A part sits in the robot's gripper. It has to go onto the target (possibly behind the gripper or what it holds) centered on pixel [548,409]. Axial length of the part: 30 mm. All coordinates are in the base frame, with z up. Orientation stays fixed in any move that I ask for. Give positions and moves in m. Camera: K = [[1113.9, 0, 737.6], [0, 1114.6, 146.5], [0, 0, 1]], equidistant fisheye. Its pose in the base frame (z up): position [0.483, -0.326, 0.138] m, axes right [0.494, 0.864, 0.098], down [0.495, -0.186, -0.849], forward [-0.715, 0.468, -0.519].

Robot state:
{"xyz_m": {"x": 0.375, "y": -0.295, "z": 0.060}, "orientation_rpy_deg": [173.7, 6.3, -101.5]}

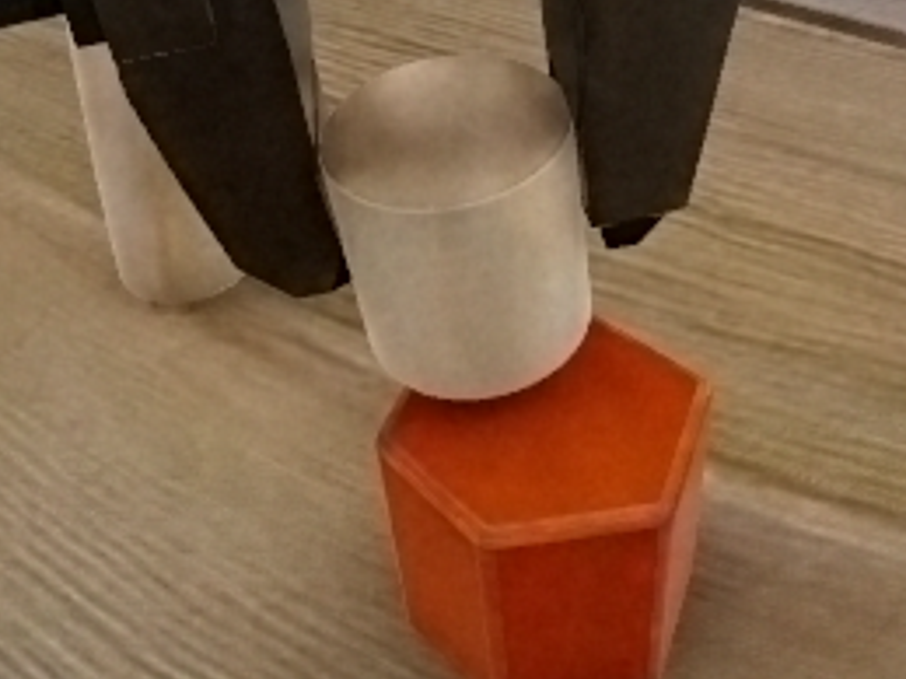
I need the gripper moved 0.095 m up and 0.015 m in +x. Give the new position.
{"x": 0.390, "y": -0.295, "z": 0.155}
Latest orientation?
[173.7, 6.3, -101.5]
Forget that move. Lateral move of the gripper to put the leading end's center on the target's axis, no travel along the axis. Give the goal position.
{"x": 0.390, "y": -0.291, "z": 0.060}
